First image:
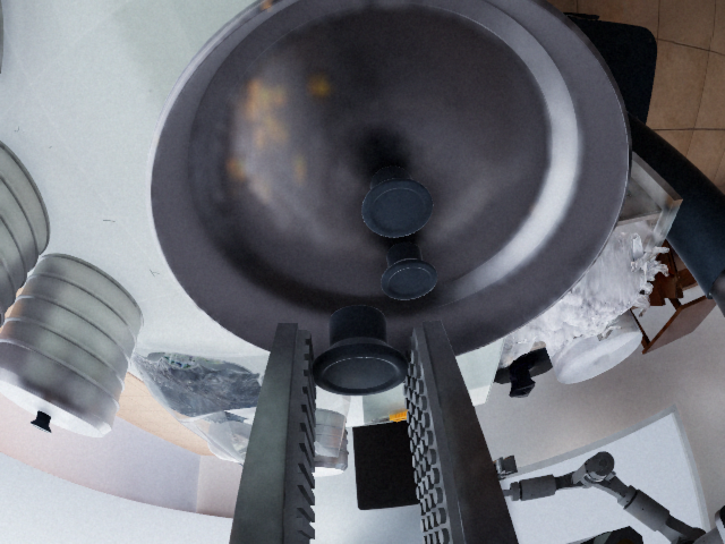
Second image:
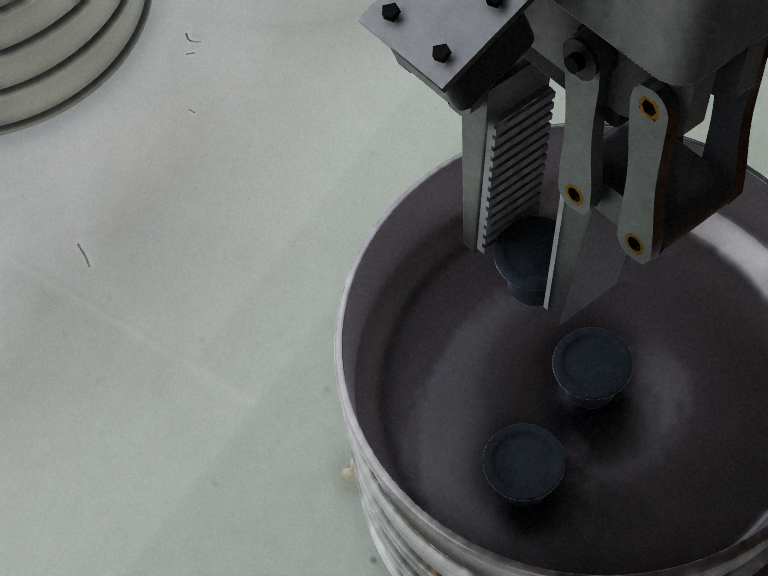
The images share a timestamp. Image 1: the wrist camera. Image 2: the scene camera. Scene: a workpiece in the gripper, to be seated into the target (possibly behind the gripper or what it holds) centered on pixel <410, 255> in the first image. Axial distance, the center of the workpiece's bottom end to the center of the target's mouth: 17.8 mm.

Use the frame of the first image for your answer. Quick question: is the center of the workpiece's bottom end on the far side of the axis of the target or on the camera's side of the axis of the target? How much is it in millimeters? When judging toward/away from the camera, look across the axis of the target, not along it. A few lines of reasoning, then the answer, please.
The first image: leading end at (357, 322), target at (410, 255)
The second image: leading end at (535, 283), target at (594, 333)
Let g be the gap along the axis, d the offset away from the first image's camera, and s the offset to the right in the first image
s ≈ -18.0 mm
In the first image it looks 14.8 mm out along the axis: 0.72 g + 0.69 d + 0.09 s = 14.8
In the second image it looks 12.8 mm out along the axis: 0.49 g - 0.75 d - 0.44 s = 12.8
Solving: g = 17.9 mm, d = 5.2 mm
Answer: 5.2 mm to the far side
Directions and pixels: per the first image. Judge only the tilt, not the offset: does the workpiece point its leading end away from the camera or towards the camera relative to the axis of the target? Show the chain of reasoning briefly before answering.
Leading end at (357, 322)
10 mm back along its center line: (359, 353)
If it were straight, that would be at (359, 354)
The difference has a component of 0.9 px towards the camera
At about 1.84 px/mm, that's 0.9 / 1.84 = 0.5 mm
Its back end leans asin(0.5 / 10) = 3° that way, so its leading end points away from the camera
Answer: Away
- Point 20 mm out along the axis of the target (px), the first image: (423, 309)
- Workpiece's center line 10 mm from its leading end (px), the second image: (536, 264)
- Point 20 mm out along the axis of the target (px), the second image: (597, 299)
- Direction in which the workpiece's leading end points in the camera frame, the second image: [0.05, 0.55, 0.83]
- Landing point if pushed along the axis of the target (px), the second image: (535, 314)
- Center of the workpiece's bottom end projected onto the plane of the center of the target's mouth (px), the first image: (353, 275)
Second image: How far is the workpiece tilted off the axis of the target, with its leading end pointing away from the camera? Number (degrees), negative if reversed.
-3
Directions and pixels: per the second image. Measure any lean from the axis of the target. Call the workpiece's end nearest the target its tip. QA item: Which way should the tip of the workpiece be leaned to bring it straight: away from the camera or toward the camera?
The tip should be leaned 3° away from the camera.
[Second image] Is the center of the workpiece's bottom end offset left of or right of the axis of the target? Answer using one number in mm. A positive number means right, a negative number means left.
-17.9
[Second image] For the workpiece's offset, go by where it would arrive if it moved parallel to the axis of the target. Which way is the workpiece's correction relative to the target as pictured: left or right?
Right
